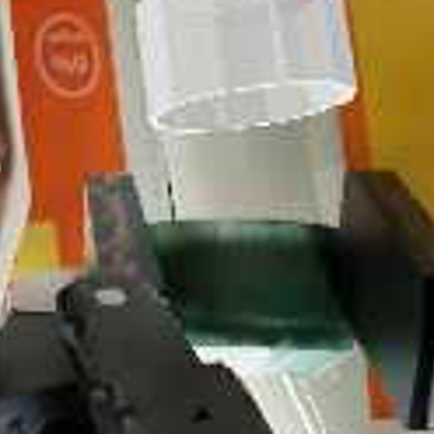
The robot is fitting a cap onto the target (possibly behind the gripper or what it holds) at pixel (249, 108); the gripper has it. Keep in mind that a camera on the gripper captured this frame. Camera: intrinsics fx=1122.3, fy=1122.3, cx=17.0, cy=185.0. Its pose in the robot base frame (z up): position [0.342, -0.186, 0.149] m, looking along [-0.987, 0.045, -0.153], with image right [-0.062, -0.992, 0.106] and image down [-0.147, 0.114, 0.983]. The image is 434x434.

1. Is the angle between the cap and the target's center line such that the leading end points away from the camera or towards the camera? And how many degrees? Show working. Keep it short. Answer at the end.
If it were straight, the cap would be seen about 85° from end-on
It's seen about 83° from end-on
Its back end leans 85 - 83 = 2° towards the camera, so its leading end points away from the camera
Answer: away, 2°

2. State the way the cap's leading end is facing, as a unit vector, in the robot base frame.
[-0.01, -0.12, -0.99]

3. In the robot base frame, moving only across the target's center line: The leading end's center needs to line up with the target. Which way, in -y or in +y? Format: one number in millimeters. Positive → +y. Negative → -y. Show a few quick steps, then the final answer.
Move right ≈ 7.0 mm, along [0.15, -0.99, 0.00]
Move away from the camera ≈ -2.4 mm, along [-0.99, -0.15, 0.00]
y: 7.0 × -0.99 + -2.4 × -0.15 = -6.6 mm
Answer: -6.6

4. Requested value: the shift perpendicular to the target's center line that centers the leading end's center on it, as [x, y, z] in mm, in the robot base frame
[3.4, -6.6, 0.0]

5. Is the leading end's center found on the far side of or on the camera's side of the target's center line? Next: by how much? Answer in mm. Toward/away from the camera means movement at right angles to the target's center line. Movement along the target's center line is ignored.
Can't tell exactly from this view: probably between 8.0 mm to the camera's side and 5.0 mm to the far side. I'd look again from closer, or from another side.

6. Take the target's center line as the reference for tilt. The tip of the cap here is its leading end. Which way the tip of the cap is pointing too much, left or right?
It points too much to the right.
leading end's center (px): (222, 232)
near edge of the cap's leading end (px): (218, 217)
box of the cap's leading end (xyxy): [102, 217, 347, 244]
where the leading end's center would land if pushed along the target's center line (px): (207, 117)
